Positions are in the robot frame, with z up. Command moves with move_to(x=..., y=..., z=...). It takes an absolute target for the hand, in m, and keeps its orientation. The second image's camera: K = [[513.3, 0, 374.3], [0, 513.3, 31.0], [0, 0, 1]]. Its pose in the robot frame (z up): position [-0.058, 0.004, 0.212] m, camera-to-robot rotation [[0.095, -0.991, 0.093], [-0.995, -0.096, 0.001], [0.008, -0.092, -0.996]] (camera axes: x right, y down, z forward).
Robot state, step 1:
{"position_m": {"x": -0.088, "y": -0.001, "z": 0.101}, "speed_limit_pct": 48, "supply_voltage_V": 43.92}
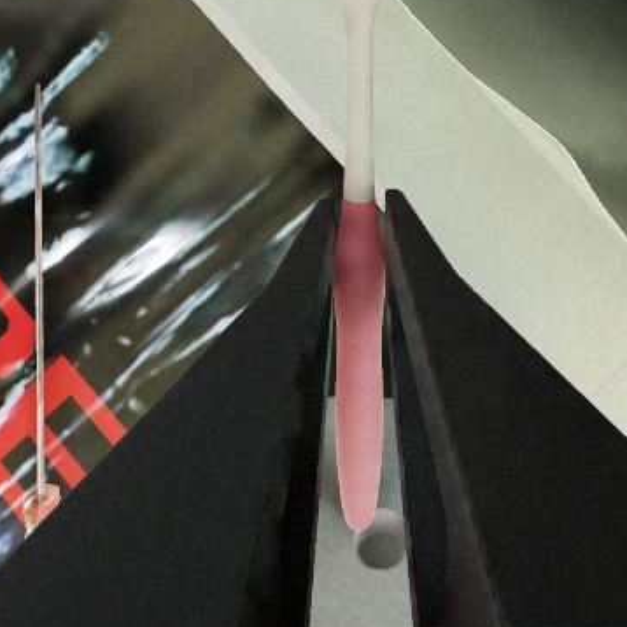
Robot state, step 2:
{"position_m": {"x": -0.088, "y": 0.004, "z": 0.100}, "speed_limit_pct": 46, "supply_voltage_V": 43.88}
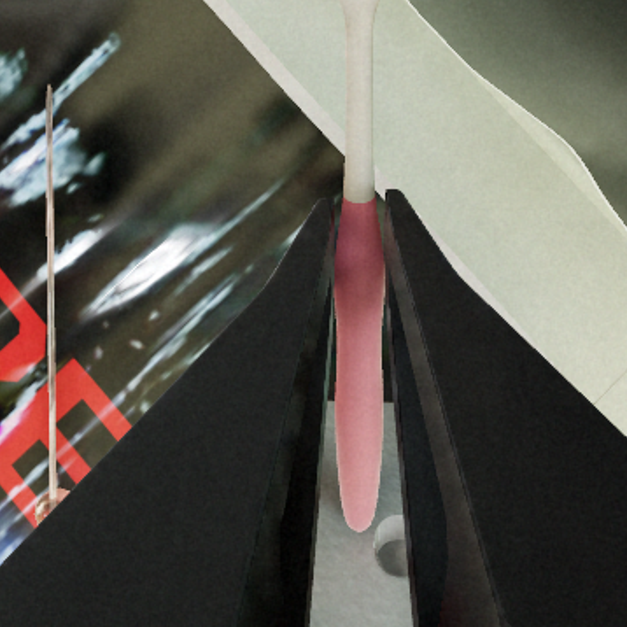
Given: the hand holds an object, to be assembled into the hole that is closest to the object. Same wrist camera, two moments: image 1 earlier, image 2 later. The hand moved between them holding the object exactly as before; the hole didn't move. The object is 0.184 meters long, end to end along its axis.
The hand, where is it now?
{"x": -0.088, "y": 0.004, "z": 0.100}

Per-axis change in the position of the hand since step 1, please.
{"x": 0.000, "y": 0.005, "z": -0.001}

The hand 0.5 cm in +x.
move_to(x=-0.083, y=0.004, z=0.100)
